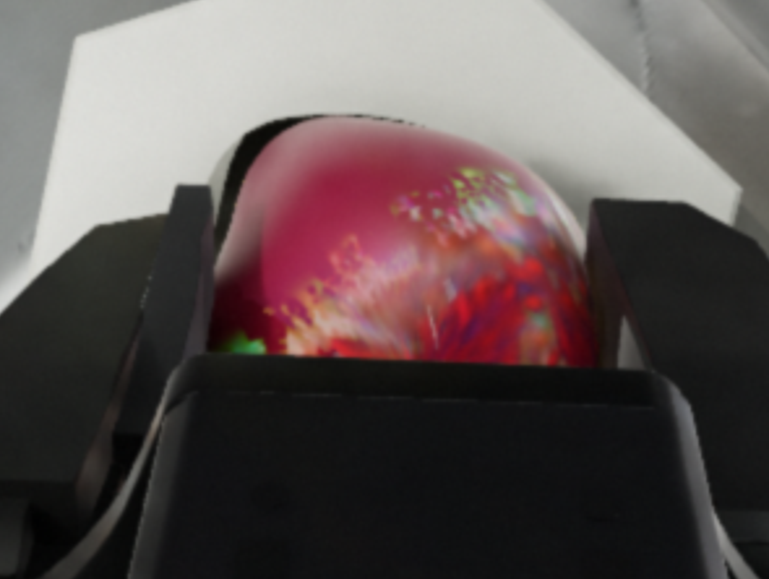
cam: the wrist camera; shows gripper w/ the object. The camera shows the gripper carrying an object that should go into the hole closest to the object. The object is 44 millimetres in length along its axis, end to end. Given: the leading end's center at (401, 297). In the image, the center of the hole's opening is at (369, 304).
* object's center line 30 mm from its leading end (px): (400, 354)
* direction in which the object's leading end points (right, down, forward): [-0.04, -0.11, 0.99]

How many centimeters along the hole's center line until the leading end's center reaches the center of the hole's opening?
Unclear from nearly end-on: about 0 to 1.2 cm. A look from the side would help.
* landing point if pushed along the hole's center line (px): (401, 293)

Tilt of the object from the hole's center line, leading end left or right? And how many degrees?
left, 1 degree

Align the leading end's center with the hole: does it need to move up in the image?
no

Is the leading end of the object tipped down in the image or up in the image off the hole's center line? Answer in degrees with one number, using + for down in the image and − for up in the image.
1

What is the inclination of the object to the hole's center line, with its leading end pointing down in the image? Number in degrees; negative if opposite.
1
